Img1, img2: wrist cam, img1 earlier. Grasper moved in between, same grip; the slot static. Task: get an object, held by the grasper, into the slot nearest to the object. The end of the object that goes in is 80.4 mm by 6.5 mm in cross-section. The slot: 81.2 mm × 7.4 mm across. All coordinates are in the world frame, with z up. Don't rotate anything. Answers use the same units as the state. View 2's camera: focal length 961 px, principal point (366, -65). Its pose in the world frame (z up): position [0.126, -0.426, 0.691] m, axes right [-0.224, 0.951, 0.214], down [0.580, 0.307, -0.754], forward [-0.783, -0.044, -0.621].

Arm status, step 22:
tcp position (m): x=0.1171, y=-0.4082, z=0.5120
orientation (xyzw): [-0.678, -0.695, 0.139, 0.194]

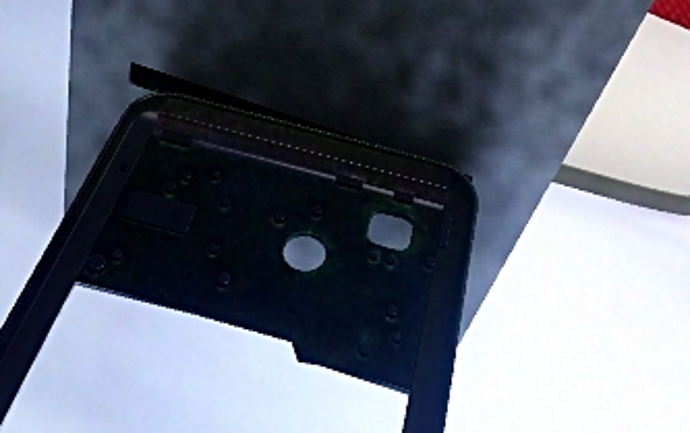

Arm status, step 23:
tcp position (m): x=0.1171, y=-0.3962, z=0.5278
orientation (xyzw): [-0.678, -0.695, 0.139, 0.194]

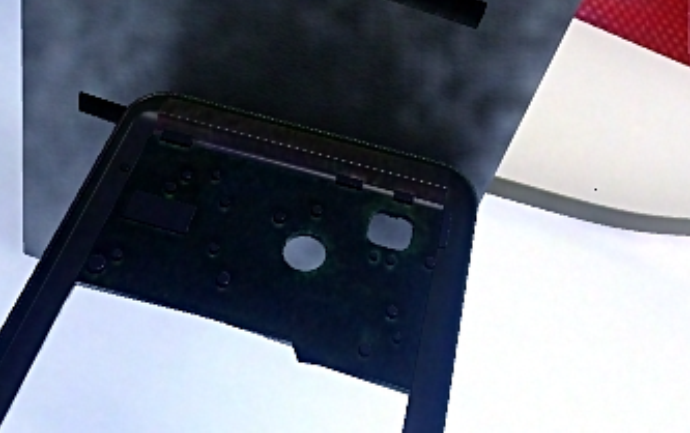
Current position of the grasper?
x=0.1171, y=-0.3962, z=0.5278
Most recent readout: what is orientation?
[-0.678, -0.695, 0.139, 0.194]
